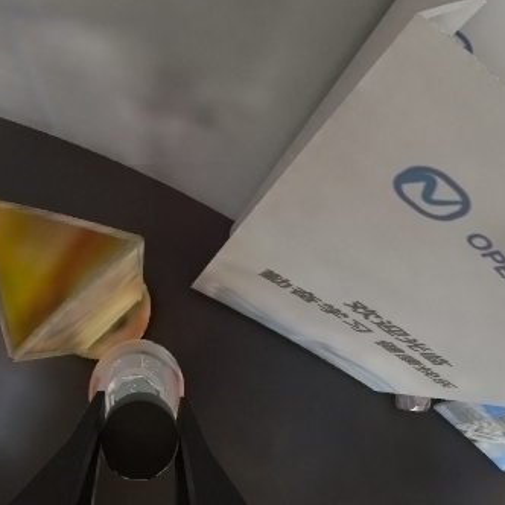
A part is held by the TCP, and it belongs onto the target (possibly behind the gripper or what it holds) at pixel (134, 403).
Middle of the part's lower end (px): (139, 430)
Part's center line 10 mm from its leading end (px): (139, 438)

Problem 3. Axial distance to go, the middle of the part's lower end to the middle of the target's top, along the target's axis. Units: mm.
Can't tell exactly when looking along the axis: probably 21 to 41 mm. A side view would settle it.
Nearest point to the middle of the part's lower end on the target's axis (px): (133, 414)
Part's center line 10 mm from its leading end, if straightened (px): (139, 435)
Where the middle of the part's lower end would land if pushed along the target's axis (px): (140, 417)

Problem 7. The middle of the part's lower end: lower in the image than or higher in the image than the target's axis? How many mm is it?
7 mm lower

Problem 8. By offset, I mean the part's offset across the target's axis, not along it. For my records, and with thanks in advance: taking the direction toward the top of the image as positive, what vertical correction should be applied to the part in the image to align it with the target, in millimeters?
+7 mm

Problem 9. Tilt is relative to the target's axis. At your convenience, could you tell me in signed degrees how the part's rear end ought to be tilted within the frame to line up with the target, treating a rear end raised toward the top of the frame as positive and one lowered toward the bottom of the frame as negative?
+5°

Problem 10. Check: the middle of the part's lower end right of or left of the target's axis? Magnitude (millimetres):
3 mm right

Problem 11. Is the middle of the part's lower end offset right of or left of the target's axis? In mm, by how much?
3 mm right
